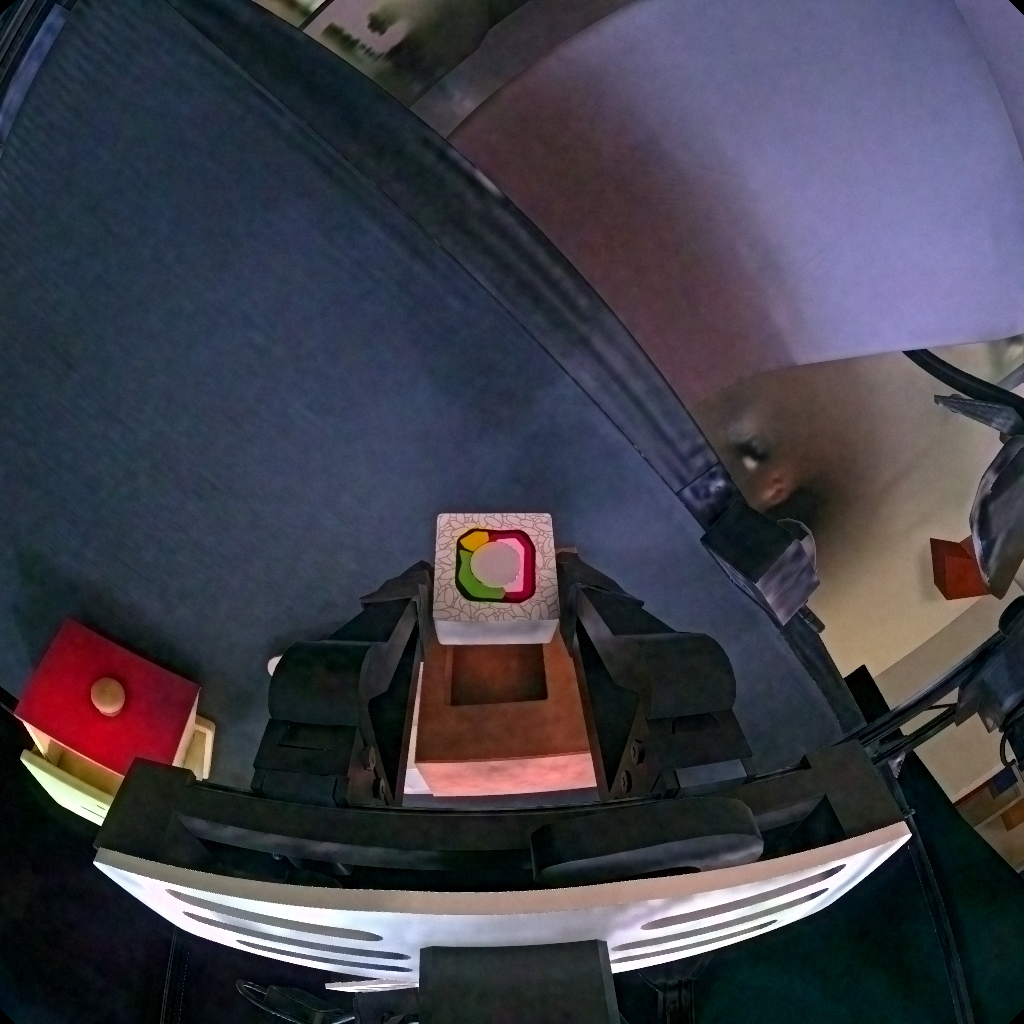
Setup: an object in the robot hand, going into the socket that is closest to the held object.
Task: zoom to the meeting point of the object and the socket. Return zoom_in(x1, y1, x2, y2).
zoom_in(340, 440, 610, 710)
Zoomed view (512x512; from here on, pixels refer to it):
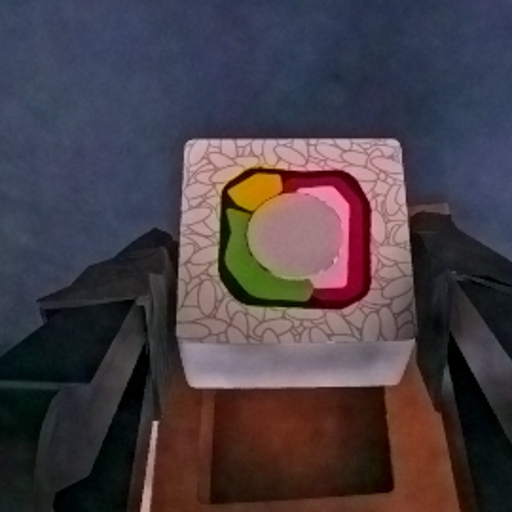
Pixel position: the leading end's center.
[292, 291]
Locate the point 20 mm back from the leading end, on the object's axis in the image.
[294, 239]
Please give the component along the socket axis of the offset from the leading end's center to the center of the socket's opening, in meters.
0.034 m
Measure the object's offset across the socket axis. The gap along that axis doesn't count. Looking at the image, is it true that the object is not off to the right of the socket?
No
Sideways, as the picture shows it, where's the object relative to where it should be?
Too far right
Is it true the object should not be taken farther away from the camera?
Yes
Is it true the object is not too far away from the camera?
No
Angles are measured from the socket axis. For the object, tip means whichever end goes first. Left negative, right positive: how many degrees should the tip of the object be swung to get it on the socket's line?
4°
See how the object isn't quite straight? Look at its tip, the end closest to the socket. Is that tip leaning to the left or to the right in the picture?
Left
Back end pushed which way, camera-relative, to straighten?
Away from the camera.
